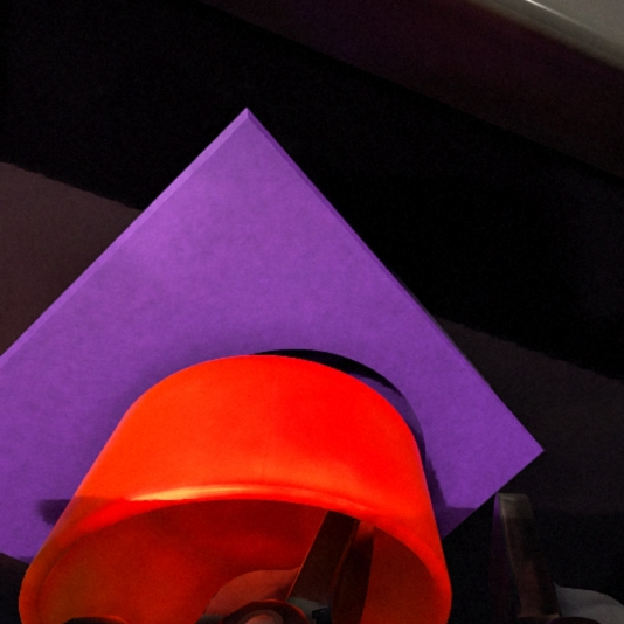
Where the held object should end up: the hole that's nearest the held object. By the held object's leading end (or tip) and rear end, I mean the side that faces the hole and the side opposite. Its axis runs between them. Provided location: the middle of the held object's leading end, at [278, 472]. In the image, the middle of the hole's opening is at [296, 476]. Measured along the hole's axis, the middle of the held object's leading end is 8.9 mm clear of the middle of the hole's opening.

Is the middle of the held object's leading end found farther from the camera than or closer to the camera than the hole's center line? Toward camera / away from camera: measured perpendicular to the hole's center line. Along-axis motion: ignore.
Closer

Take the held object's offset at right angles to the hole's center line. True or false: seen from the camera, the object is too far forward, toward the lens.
True

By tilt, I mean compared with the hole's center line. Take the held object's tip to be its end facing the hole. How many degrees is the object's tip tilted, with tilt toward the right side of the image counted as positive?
9°

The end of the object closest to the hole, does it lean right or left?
It leans right.

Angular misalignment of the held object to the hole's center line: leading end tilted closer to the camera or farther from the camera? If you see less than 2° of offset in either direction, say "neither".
Closer

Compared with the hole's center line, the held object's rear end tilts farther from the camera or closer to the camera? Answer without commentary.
Farther
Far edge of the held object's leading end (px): [293, 560]
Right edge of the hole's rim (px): [425, 459]
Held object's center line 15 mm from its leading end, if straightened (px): [282, 518]
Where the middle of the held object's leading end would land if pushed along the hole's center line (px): [276, 450]
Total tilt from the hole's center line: 14°
